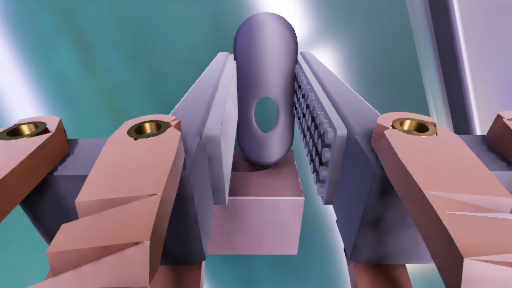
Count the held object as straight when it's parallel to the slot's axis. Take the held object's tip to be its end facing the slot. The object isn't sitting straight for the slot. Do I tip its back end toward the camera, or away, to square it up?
Toward
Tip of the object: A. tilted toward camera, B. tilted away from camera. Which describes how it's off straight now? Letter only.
A
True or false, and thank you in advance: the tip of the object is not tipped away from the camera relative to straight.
True
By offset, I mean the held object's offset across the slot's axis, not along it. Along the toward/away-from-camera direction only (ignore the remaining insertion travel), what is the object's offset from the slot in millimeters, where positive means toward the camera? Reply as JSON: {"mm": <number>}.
{"mm": 5.1}
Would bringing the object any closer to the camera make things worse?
Yes
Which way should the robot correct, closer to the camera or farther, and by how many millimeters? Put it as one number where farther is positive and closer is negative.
+5.1 mm
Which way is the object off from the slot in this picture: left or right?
right
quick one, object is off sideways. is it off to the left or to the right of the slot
to the right
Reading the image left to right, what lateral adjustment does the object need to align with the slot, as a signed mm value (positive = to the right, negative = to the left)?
-8.9 mm
